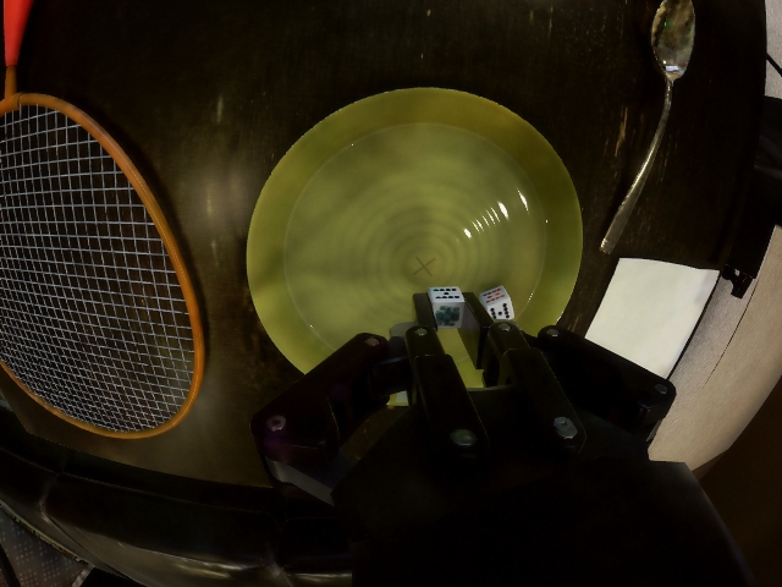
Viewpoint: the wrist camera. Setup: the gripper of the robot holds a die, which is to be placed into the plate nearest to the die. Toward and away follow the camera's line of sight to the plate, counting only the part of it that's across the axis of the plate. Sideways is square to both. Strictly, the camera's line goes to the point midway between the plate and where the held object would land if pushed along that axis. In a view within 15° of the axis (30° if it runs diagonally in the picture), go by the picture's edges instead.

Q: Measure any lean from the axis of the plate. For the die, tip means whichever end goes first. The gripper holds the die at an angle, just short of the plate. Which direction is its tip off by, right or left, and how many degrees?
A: Right, 5 degrees

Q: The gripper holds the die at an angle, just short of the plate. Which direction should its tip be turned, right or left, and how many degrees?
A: Left, 5 degrees

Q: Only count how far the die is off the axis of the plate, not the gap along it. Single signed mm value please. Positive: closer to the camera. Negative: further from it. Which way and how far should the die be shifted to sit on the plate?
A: 10

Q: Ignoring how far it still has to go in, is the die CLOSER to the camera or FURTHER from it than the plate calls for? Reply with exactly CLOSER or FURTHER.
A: FURTHER
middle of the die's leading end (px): (442, 299)
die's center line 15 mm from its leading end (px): (447, 316)
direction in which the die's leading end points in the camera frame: [-0.03, -0.50, 0.86]
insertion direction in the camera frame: [-0.11, -0.48, 0.87]
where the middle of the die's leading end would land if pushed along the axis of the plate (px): (437, 291)
